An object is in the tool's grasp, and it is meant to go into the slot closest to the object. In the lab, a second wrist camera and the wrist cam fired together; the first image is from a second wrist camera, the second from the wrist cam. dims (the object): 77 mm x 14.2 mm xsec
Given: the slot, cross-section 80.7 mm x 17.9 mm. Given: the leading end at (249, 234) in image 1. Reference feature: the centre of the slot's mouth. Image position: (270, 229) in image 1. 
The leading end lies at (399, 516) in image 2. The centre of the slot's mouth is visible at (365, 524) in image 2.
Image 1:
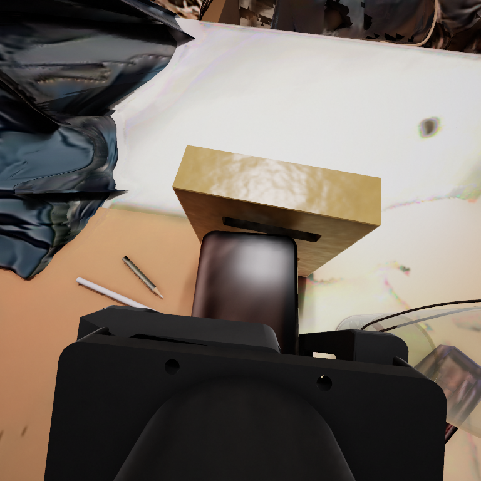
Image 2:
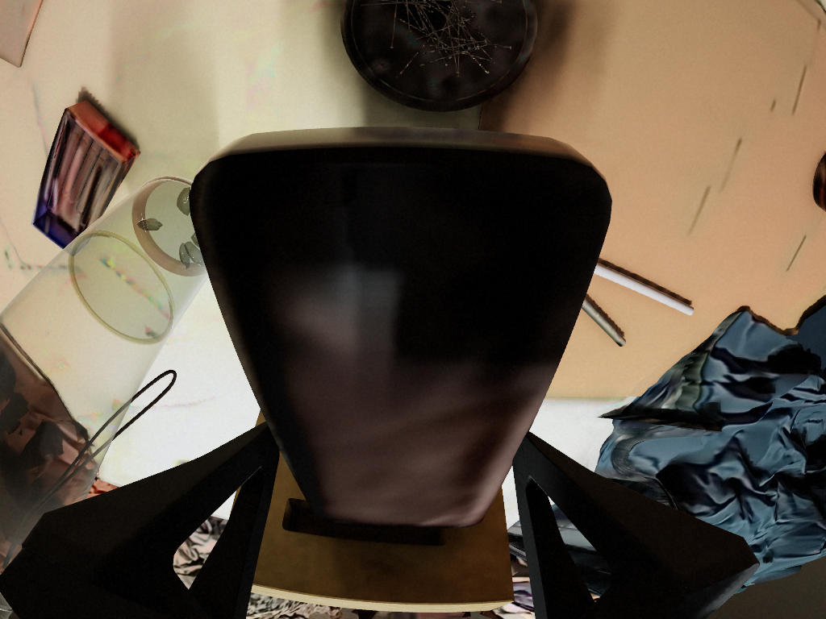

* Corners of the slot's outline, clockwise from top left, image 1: (221, 216), (322, 235), (315, 242), (223, 224)
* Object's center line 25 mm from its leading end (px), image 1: (247, 263)
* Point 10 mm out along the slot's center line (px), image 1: (268, 240)
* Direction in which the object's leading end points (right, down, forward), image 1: [0.07, -0.94, 0.35]
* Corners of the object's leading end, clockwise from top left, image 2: (333, 501), (466, 503), (468, 528), (331, 526)
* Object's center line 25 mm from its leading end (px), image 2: (399, 498)
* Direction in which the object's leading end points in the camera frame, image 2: [-0.03, 0.77, 0.64]
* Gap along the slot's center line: 7 mm
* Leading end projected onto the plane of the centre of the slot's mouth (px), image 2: (397, 521)
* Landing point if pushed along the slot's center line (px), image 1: (251, 227)

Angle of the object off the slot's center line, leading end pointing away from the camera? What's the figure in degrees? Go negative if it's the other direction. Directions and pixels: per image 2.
2

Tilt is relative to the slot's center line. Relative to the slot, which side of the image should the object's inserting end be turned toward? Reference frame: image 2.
Left

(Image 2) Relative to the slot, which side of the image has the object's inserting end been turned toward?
Right

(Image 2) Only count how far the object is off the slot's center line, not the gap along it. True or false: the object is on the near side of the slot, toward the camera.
False

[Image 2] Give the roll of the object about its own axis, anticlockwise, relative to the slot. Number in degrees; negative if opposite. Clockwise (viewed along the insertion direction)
1

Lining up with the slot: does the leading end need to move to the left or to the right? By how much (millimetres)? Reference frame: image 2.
15 mm left
